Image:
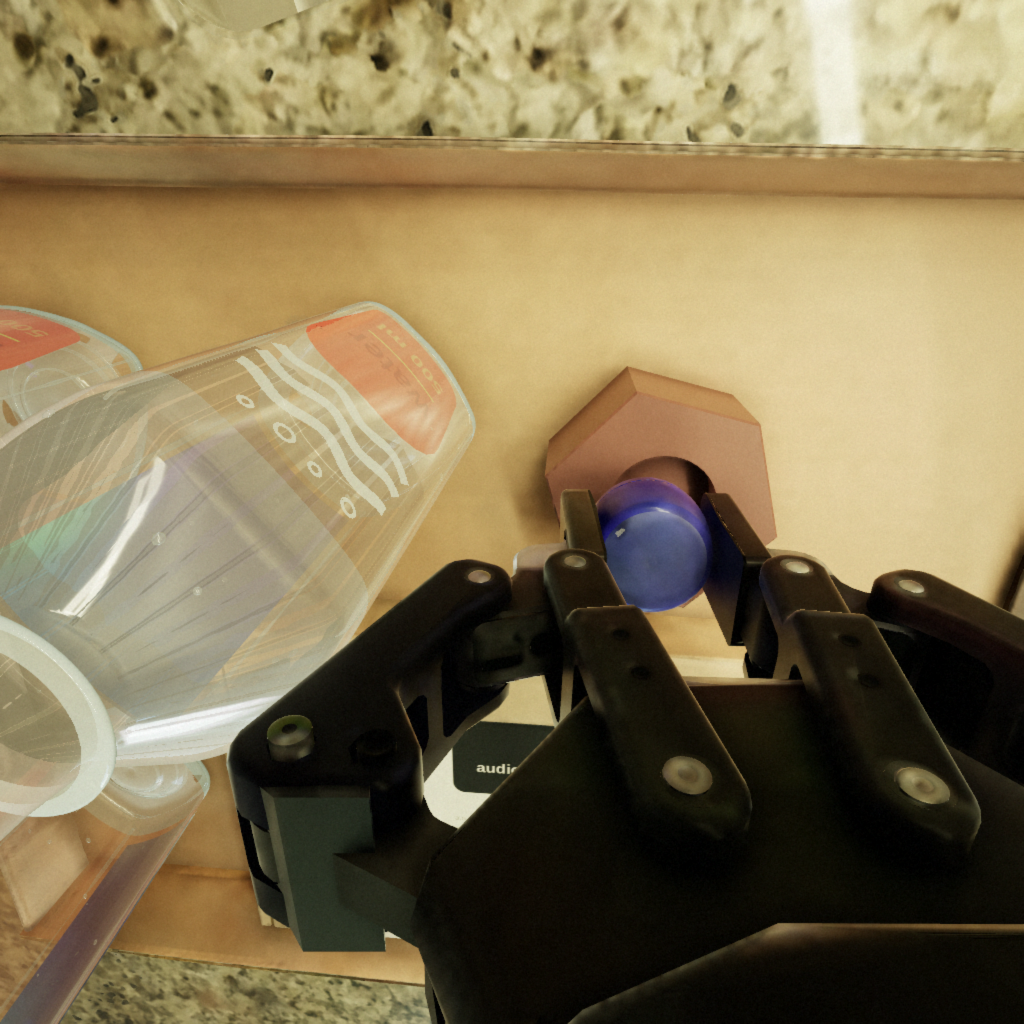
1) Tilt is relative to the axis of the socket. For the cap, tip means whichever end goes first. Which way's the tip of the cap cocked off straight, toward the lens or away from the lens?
Away
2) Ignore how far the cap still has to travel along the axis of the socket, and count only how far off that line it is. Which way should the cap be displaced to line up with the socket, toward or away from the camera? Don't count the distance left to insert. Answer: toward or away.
away
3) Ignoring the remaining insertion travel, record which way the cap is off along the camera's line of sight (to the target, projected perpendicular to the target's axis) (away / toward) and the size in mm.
Toward, 4 mm
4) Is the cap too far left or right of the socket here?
left
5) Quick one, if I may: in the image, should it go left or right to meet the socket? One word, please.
right
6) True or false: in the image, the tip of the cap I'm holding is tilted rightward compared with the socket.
False
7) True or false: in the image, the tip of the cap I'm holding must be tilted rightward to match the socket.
True
